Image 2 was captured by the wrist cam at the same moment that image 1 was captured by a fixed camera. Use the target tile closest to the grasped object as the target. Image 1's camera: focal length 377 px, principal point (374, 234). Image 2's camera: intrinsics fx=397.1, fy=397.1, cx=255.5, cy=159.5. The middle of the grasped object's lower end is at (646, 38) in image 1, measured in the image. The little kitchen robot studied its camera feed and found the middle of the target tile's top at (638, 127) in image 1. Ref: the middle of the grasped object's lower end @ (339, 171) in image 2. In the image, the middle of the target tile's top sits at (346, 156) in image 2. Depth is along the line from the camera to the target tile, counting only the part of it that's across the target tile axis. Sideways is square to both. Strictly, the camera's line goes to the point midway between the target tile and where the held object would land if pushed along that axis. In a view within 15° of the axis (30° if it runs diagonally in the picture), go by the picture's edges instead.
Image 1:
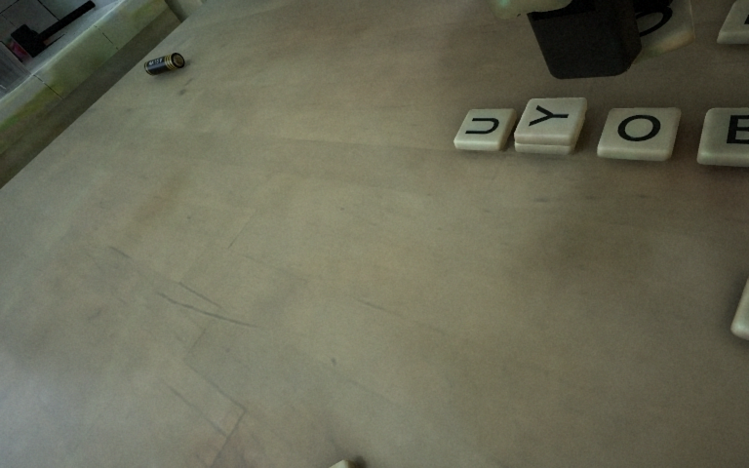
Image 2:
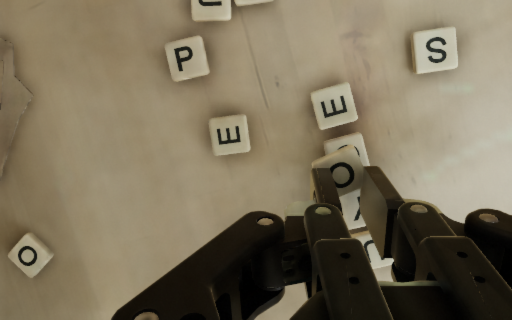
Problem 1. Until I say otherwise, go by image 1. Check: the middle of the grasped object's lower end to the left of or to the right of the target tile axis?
Left
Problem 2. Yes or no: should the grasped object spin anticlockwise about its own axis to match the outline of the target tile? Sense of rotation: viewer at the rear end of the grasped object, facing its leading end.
No
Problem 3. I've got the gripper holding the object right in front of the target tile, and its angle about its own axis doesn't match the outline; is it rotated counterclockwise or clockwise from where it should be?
It's rotated 10° counterclockwise from where it should be.
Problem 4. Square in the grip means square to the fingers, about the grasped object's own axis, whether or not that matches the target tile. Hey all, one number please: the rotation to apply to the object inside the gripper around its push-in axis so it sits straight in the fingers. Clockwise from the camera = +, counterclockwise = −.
25°
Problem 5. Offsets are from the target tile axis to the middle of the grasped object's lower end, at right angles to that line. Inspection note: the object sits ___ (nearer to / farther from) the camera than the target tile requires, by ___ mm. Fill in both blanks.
Farther from, 6.5 mm
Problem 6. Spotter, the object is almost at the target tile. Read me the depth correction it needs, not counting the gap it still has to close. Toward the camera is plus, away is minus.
+6.5 mm
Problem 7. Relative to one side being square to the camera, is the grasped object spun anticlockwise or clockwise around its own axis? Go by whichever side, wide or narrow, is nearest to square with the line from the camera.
Clockwise
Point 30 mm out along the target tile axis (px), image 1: (652, 35)
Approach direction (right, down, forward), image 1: [0.40, 0.56, 0.73]
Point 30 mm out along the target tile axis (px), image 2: (354, 165)
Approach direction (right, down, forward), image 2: [0.12, -0.14, 0.98]
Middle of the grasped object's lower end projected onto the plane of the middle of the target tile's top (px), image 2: (334, 162)
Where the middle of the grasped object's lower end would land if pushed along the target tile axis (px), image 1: (636, 113)
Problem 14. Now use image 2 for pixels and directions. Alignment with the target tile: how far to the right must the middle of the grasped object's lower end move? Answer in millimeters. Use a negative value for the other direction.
5.7
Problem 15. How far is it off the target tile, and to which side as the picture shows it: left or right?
5.7 mm to the left
